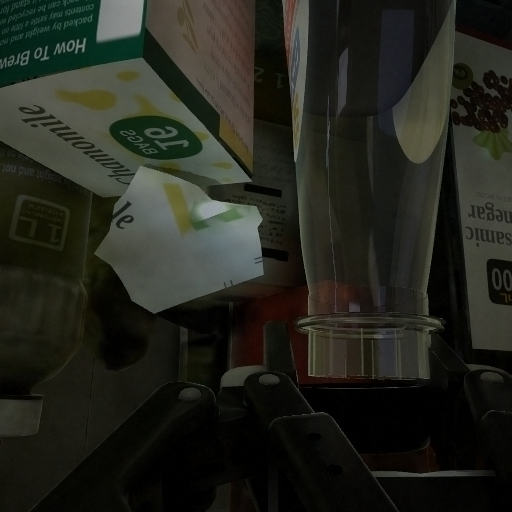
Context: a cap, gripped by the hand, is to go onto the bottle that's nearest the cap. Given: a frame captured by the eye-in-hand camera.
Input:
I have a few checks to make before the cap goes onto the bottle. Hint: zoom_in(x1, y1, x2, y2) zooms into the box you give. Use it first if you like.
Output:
zoom_in(130, 222, 420, 512)
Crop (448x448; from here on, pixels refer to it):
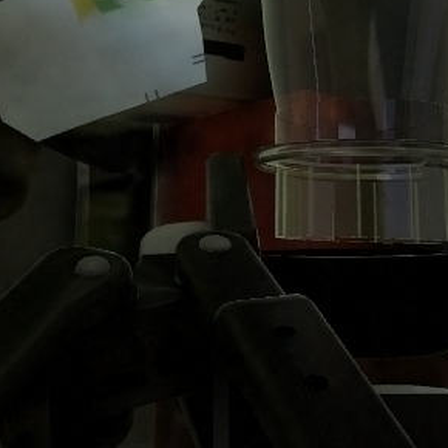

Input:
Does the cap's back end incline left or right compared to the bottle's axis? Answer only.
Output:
right

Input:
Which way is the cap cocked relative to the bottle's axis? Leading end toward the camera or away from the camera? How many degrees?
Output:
toward, 3°

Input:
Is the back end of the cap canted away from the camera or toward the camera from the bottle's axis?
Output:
away
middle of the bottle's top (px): (367, 240)
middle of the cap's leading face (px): (345, 251)
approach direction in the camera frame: [0.03, -0.97, 0.25]
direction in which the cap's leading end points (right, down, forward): [-0.01, -0.98, 0.20]
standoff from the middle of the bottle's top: 2.2 mm
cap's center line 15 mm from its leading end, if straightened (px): (346, 336)
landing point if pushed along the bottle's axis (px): (345, 239)
